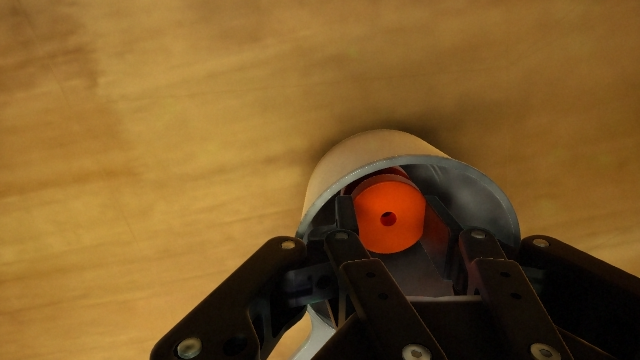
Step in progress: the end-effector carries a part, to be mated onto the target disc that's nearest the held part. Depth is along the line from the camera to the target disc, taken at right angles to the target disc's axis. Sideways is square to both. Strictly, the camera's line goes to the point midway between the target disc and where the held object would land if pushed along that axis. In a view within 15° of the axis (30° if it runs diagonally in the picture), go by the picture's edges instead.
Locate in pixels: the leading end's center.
(384, 209)

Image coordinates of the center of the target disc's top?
(379, 201)

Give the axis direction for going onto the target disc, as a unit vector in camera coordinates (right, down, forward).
[-0.03, -0.39, 0.92]

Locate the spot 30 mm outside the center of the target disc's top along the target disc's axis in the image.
(392, 234)

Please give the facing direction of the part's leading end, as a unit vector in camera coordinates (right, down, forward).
[0.00, -0.35, 0.94]

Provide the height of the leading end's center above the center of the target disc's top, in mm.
5.5 mm

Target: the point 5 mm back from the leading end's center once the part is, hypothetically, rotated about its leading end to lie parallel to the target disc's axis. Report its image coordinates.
(386, 214)

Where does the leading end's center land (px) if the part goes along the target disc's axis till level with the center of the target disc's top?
(382, 204)

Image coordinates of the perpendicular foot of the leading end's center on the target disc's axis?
(381, 206)
